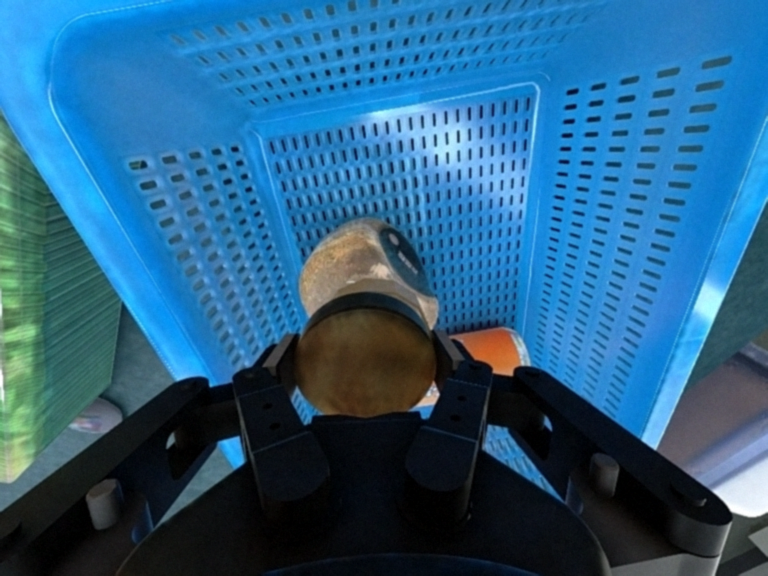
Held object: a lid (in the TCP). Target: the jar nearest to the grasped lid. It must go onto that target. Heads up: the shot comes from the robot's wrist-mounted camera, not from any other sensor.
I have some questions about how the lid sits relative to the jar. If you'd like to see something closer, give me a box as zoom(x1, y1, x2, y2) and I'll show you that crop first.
zoom(220, 280, 450, 510)
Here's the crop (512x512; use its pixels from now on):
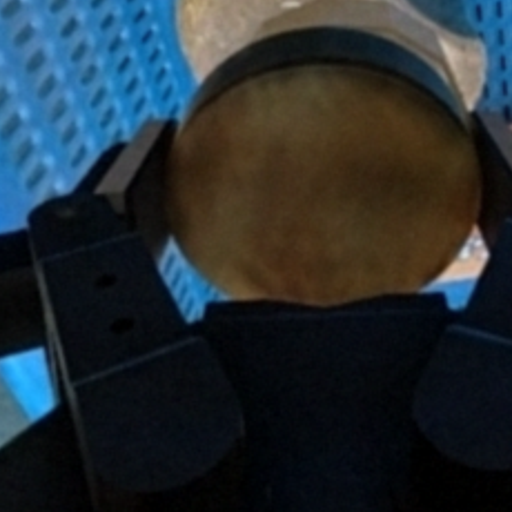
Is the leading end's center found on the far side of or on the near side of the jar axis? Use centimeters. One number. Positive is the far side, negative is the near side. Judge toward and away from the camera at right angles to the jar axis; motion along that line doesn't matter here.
0.07
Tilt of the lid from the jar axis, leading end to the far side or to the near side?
Far side
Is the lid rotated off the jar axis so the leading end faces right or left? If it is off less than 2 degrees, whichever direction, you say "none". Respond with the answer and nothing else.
none
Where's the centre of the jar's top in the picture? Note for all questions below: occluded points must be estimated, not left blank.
(345, 131)
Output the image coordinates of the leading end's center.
(324, 155)
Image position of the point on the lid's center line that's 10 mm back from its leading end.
(324, 182)
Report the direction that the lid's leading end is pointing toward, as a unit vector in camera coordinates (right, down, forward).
[-0.06, -0.39, 0.92]
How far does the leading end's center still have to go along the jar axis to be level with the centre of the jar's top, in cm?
0.76 cm
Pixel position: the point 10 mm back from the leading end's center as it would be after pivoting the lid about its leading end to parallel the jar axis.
(325, 185)
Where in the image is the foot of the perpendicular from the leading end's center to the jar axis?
(346, 151)
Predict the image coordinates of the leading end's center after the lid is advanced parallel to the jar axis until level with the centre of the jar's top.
(323, 134)
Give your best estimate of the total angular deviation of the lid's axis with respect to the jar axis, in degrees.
5
